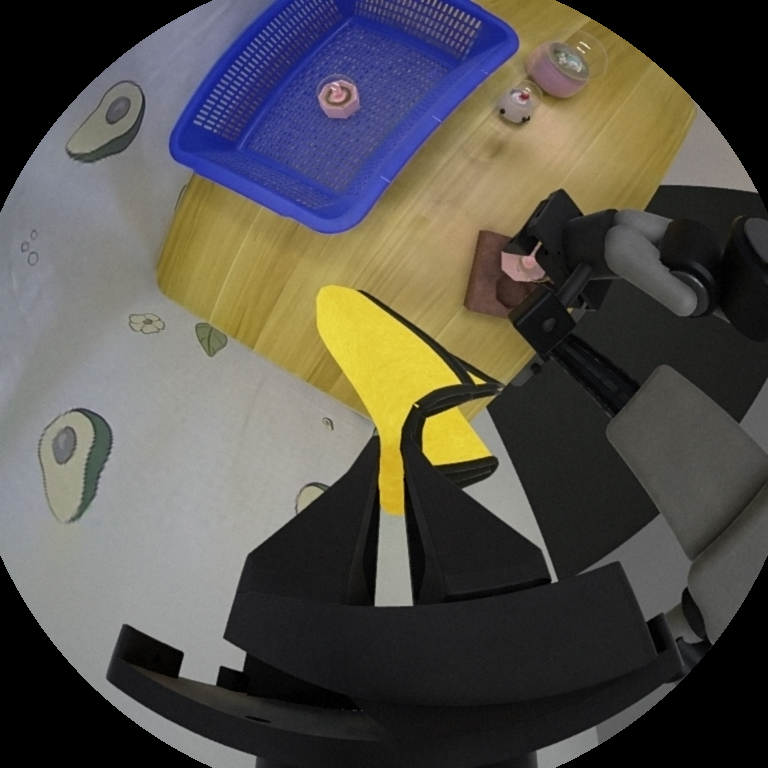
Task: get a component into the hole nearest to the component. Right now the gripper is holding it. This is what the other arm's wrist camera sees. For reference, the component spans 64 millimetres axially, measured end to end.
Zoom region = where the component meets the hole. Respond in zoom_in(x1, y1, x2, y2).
zoom_in(440, 180, 620, 360)
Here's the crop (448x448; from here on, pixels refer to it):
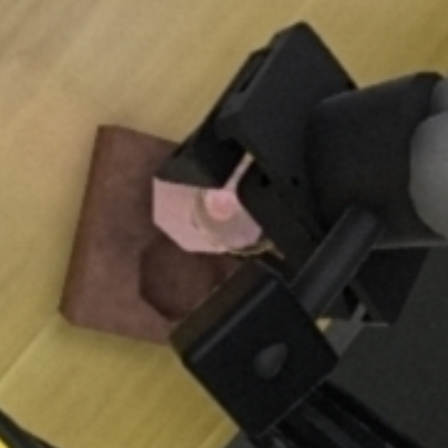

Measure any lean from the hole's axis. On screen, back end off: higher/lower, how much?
Higher, 4°

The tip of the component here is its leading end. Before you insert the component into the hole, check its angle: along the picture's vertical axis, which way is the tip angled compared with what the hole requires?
Down

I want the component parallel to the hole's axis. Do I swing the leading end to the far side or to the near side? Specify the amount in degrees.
1° to the far side

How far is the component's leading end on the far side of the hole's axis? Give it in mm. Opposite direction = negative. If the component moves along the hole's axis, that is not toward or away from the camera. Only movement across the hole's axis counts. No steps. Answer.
-14

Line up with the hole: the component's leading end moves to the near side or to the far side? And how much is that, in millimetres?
14 mm to the far side

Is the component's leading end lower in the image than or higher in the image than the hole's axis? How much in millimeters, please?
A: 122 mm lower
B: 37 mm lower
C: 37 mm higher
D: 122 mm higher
C
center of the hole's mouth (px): [182, 273]
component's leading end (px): [194, 201]
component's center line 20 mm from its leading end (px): [213, 203]
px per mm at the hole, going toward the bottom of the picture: 1.9

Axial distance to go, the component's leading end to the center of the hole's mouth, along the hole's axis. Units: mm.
Can't tell exactly from this far: about 0 to 25 mm. A closer look would settle it.
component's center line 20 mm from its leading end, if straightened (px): [212, 205]
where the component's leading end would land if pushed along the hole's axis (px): [181, 197]
